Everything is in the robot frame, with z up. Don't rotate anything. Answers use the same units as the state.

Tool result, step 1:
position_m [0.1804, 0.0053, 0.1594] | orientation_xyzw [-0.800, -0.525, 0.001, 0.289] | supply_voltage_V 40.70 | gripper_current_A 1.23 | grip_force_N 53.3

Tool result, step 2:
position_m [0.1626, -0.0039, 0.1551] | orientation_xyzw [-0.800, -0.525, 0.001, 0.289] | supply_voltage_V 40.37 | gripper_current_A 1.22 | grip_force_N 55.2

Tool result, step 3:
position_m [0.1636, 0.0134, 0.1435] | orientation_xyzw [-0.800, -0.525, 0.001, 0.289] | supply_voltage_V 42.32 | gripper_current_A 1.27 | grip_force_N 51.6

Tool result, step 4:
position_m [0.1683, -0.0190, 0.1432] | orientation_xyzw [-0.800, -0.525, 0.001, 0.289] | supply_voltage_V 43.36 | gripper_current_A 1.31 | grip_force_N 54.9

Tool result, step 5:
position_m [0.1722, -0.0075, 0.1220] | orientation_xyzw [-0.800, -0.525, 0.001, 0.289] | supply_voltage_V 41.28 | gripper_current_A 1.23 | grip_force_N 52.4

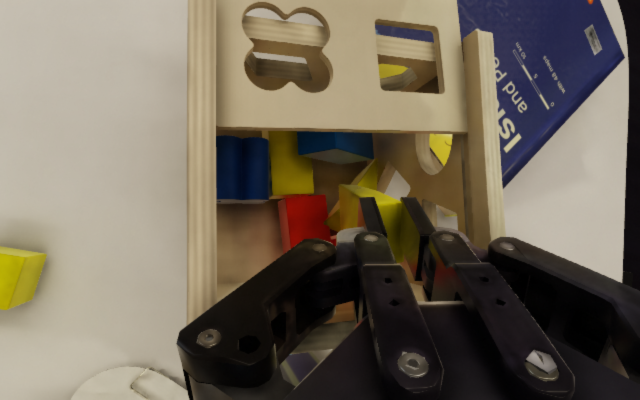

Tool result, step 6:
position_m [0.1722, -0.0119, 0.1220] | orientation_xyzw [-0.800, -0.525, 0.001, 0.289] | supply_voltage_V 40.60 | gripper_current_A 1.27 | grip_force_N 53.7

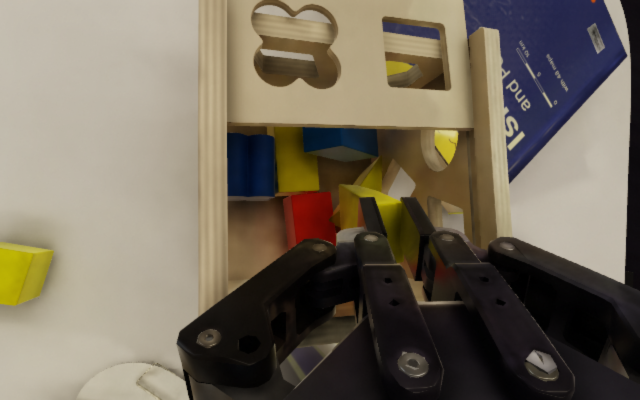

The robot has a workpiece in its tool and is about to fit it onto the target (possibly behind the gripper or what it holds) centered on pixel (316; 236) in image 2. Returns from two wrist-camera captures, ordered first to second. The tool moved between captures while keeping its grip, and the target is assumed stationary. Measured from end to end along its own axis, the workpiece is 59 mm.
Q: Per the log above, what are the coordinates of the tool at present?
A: [0.1722, -0.0119, 0.1220]
